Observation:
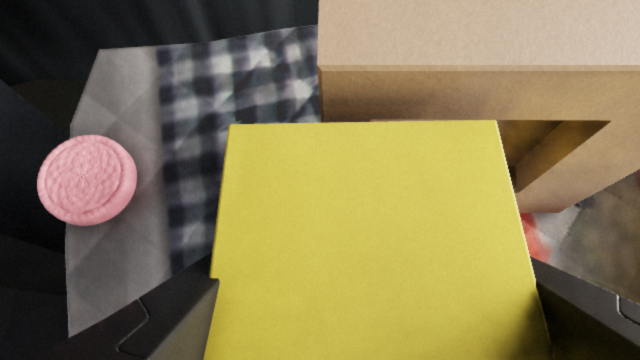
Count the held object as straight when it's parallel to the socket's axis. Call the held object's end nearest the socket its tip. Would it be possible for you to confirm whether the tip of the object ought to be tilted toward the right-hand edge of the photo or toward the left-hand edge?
It ought to be tilted toward the right-hand edge.

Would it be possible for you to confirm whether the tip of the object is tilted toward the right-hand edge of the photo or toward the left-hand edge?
It is tilted toward the left-hand edge.

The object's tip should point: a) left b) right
b

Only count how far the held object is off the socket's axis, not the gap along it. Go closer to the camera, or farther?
Farther.

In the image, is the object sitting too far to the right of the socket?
No

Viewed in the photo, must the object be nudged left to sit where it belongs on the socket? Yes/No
No

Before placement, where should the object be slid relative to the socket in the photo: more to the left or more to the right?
It should be slid more to the right.

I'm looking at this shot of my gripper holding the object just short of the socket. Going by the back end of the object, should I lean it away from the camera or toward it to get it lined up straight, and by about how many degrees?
Away from the camera, 12°

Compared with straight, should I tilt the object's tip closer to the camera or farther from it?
Closer to the camera.

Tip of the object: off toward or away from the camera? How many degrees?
Away, 12°
